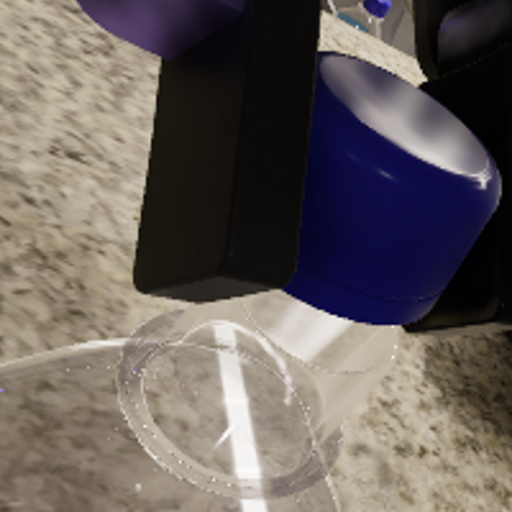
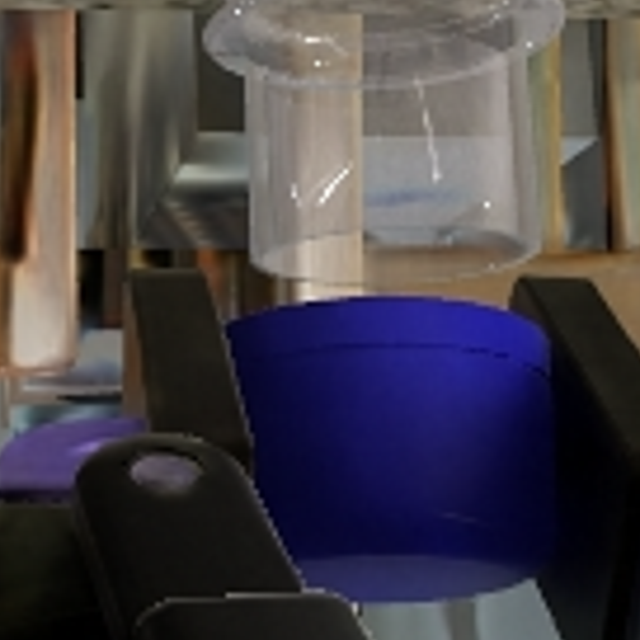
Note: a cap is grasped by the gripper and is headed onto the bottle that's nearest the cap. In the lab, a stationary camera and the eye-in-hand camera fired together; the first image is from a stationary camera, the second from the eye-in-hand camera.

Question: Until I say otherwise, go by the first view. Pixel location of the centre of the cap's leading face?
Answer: (328, 243)
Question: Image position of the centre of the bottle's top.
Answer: (317, 305)
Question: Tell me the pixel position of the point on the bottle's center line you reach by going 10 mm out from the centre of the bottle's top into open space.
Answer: (359, 255)
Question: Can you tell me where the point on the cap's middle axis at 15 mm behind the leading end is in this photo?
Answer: (386, 148)
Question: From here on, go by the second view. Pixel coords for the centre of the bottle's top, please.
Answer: (394, 256)
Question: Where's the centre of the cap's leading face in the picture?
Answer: (369, 350)
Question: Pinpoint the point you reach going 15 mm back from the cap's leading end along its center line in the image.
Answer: (377, 522)
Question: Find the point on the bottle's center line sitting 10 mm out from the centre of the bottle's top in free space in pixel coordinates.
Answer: (400, 368)
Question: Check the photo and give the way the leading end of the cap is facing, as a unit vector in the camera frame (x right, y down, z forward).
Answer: [0.02, -0.93, 0.36]
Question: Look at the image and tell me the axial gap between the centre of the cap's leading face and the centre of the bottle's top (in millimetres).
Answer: 8.7 mm
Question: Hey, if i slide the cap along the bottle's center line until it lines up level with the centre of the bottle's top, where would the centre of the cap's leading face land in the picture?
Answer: (363, 251)
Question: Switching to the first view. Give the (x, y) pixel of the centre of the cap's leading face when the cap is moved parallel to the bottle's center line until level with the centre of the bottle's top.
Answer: (292, 288)
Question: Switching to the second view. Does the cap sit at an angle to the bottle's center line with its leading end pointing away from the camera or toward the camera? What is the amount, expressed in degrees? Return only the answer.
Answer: away, 8 degrees
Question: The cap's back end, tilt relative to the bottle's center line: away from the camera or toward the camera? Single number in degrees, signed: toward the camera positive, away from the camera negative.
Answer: 8
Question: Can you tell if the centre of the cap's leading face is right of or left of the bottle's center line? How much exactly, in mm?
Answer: left, 2.6 mm
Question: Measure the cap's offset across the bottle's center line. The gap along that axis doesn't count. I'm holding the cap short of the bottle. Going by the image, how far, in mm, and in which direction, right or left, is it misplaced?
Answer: 2.6 mm, left
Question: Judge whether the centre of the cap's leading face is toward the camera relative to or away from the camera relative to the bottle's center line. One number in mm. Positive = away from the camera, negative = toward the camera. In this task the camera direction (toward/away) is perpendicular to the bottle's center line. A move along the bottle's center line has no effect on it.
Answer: -2.8
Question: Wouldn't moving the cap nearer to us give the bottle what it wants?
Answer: No
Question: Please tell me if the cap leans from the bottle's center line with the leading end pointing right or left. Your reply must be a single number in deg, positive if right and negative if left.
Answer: 0
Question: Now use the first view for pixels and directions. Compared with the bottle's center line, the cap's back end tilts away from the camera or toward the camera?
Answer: away
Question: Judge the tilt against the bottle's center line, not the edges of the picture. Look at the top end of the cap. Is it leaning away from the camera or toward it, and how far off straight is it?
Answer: Away from the camera, 4 degrees
